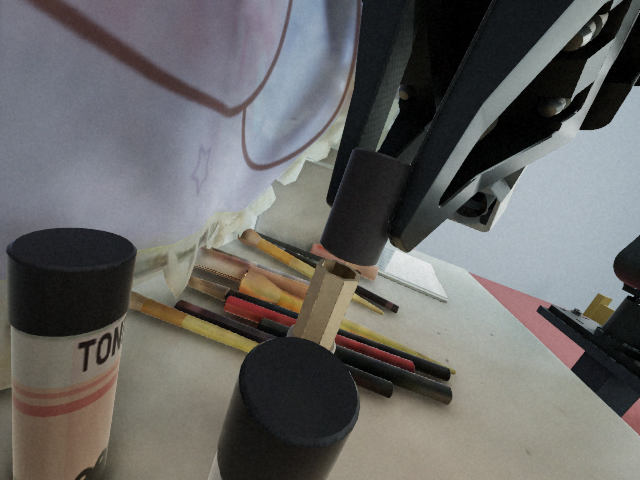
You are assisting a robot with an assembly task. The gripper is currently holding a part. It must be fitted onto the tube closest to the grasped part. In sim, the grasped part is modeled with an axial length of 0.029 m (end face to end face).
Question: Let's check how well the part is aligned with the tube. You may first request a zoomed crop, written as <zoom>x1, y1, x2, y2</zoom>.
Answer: <zoom>240, 130, 450, 340</zoom>
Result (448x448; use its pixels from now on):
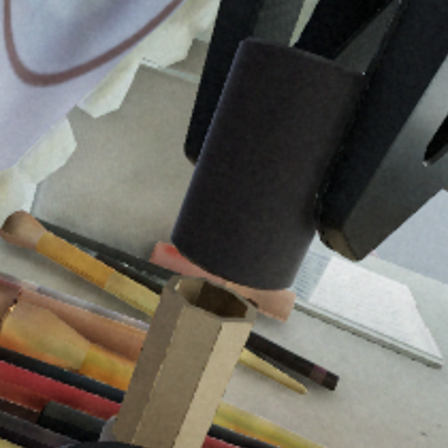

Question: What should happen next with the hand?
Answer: Move the part 1.8 mm toward the viewer. Then push it straight on.
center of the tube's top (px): (212, 297)
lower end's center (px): (230, 262)
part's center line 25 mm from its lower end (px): (298, 90)
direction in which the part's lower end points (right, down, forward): [-0.33, 0.91, 0.27]
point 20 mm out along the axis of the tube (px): (264, 166)
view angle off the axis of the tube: 69°
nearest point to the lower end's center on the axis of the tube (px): (225, 264)
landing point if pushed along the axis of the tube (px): (217, 294)
